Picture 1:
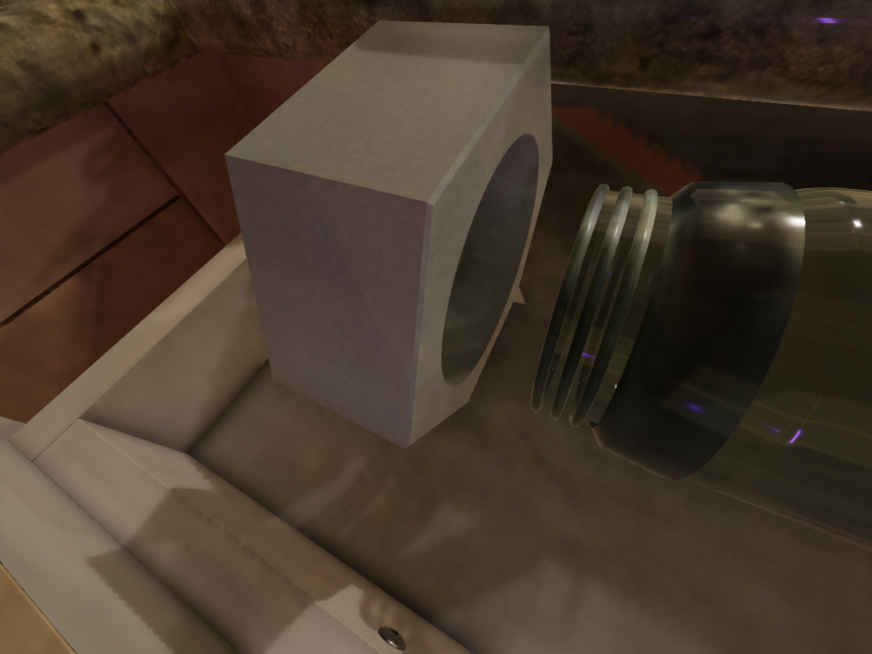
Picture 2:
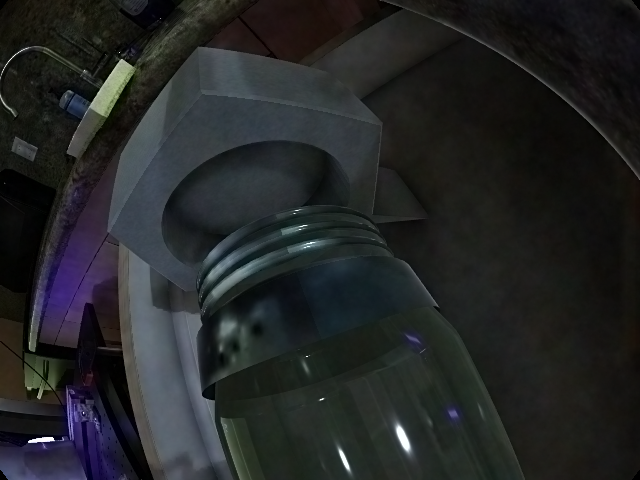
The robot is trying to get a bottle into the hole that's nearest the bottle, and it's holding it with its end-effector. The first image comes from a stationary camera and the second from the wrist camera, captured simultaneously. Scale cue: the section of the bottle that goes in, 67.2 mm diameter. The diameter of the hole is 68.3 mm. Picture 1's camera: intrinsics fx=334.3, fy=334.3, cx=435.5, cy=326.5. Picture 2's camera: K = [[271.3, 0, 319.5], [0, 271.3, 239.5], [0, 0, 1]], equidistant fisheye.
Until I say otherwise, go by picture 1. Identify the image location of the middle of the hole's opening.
(496, 272)
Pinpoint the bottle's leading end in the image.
(564, 303)
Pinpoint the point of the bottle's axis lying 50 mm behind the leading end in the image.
(795, 360)
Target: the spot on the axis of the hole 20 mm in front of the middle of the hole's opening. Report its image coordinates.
(568, 294)
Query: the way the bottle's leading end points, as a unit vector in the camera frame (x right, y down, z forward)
[-0.88, -0.28, 0.38]
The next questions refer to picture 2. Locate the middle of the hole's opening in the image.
(260, 223)
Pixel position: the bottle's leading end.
(292, 273)
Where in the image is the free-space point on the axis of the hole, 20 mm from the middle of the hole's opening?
(277, 272)
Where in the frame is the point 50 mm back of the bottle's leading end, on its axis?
(350, 424)
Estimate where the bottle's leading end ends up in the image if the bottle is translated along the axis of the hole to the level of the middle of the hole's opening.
(274, 226)
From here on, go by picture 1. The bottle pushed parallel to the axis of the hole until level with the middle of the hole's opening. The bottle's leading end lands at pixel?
(497, 283)
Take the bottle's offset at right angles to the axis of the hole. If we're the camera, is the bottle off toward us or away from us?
away from us
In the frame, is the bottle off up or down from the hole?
down
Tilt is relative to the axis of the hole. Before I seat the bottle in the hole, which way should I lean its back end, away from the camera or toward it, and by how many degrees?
Away from the camera, by 3 degrees.
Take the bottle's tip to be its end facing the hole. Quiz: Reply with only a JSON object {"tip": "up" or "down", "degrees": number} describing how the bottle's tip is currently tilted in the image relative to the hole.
{"tip": "down", "degrees": 3}
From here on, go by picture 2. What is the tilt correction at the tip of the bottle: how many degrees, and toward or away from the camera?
4° toward the camera
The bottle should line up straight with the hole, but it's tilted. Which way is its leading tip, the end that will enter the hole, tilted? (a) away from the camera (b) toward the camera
a
